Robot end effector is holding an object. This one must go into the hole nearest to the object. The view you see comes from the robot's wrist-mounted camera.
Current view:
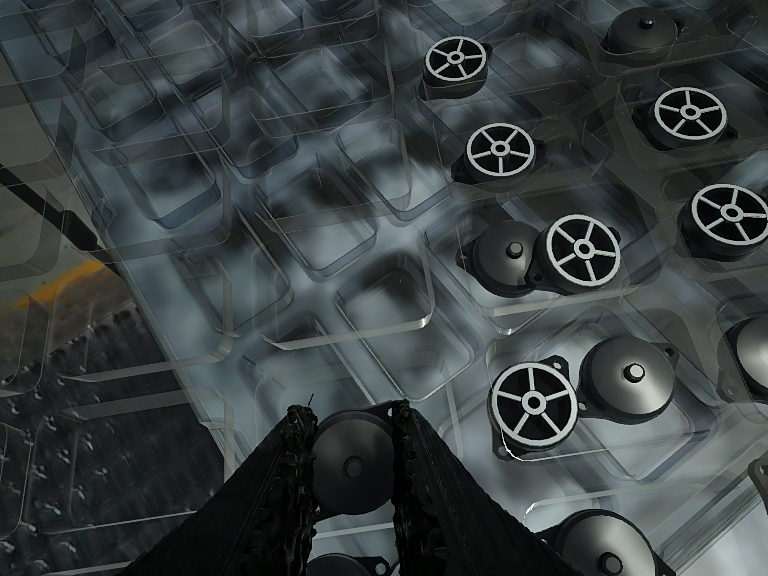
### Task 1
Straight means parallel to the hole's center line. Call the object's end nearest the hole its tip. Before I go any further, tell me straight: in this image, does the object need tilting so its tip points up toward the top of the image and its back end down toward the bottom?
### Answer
No
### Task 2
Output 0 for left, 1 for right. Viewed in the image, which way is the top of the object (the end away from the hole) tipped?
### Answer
1
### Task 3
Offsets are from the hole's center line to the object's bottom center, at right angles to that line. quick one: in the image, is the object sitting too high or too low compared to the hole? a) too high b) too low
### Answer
b
